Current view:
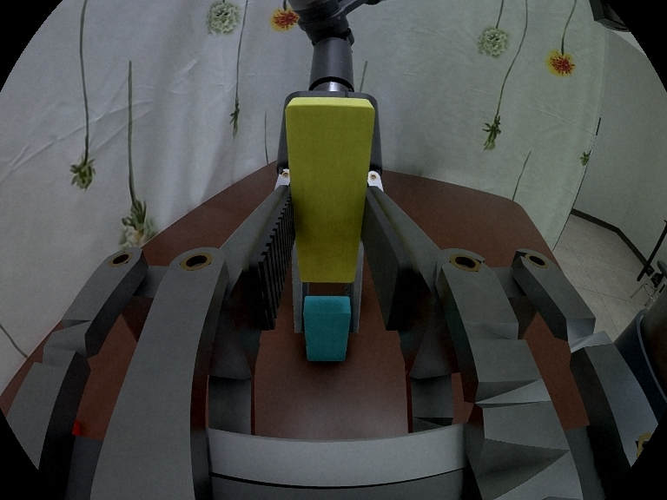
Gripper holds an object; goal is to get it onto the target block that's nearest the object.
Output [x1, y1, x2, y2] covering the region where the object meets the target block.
[210, 30, 540, 360]
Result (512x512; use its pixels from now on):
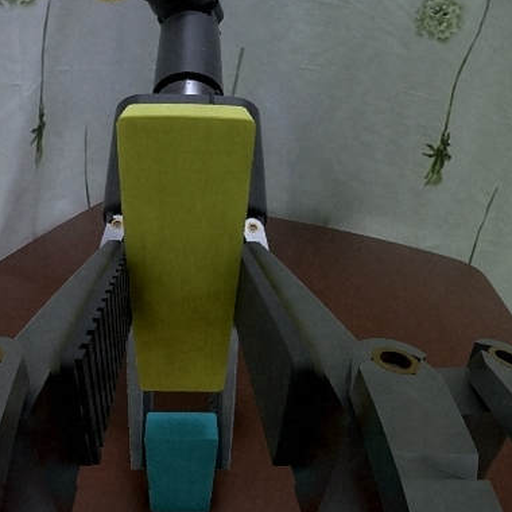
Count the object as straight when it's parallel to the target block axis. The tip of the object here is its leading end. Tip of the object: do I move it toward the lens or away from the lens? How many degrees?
Toward the lens, 9°
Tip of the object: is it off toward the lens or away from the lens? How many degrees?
Away from the lens, 9°
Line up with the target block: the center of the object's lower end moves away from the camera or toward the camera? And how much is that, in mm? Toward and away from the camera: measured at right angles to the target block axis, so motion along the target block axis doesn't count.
1 mm away
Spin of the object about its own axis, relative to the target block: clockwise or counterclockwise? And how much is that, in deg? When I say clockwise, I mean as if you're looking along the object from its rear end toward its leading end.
1° clockwise
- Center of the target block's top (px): [181, 424]
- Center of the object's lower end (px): [181, 377]
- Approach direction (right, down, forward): [-0.03, 0.81, 0.59]
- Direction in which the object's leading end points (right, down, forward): [-0.03, 0.70, 0.71]
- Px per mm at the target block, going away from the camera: 1.9
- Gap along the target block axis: 26 mm
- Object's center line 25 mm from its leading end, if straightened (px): [183, 316]
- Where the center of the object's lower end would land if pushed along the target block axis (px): [180, 426]
